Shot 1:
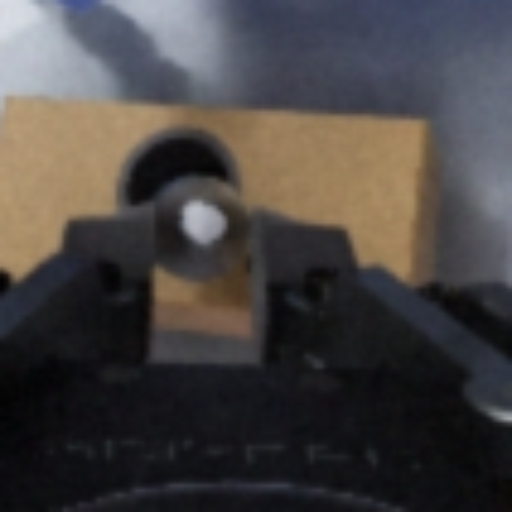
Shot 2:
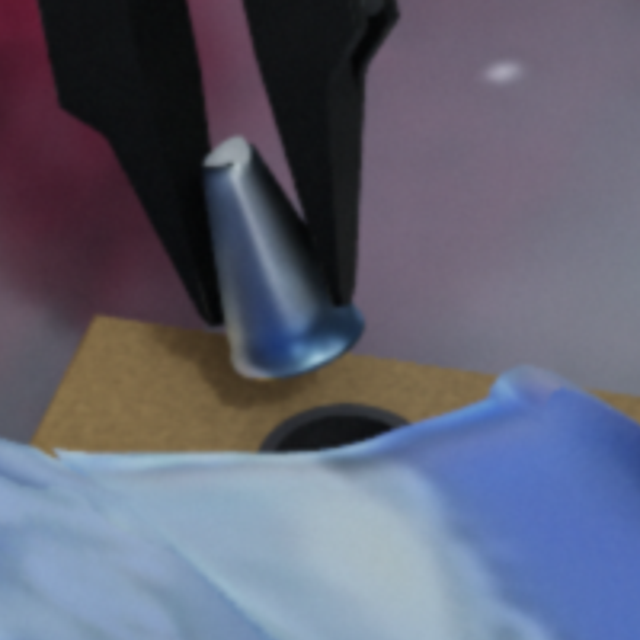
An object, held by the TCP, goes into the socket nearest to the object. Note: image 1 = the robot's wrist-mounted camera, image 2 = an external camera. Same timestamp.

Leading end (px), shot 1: (196, 227)
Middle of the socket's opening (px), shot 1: (177, 187)
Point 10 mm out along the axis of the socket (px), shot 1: (162, 171)
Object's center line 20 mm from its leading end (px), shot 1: (201, 224)
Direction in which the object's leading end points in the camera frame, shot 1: [-0.01, 0.16, 0.99]
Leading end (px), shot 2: (297, 341)
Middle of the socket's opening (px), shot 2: (344, 468)
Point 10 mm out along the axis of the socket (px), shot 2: (342, 418)
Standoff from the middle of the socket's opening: 12 mm
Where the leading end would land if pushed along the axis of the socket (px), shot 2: (302, 403)
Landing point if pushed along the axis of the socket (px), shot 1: (213, 245)

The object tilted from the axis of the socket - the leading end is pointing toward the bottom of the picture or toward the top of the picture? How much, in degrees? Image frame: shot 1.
13° up

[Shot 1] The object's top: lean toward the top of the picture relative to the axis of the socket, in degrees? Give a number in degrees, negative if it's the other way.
-13

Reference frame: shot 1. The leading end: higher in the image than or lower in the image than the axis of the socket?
Lower

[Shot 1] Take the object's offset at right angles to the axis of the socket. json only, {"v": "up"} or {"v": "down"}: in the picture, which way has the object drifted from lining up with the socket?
{"v": "down"}

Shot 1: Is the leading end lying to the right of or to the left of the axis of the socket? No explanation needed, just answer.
Right

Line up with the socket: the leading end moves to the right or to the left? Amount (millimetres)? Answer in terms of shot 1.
7 mm left

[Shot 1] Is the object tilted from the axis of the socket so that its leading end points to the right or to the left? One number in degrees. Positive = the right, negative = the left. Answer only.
-16
